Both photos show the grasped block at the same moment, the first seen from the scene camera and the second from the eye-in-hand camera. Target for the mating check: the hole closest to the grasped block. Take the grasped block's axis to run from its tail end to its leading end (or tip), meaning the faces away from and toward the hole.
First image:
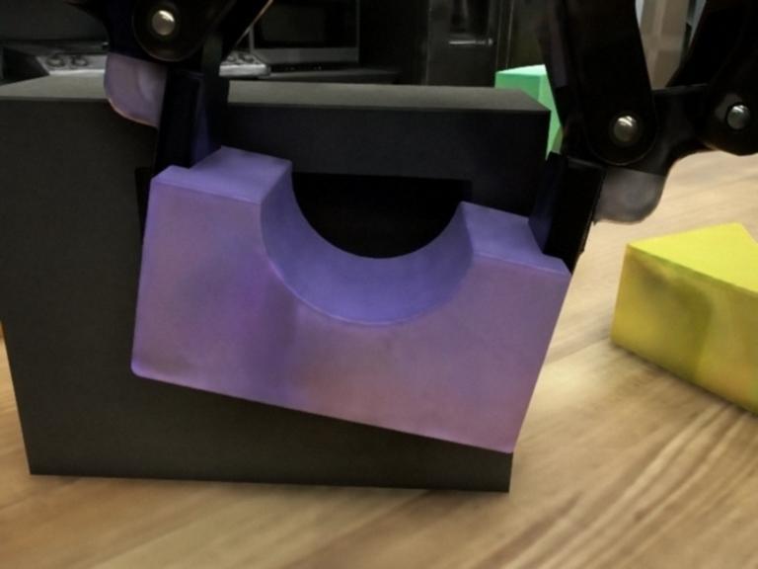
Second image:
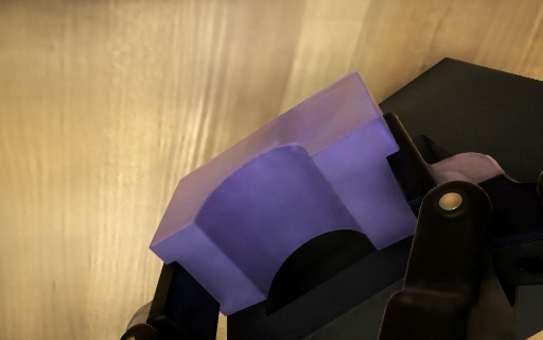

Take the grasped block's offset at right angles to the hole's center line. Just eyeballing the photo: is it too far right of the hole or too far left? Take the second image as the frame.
It's too far left.
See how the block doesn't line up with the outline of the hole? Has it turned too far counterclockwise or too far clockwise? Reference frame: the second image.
clockwise
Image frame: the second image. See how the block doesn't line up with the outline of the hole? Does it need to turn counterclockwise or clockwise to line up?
counterclockwise
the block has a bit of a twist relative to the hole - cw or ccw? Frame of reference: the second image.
cw
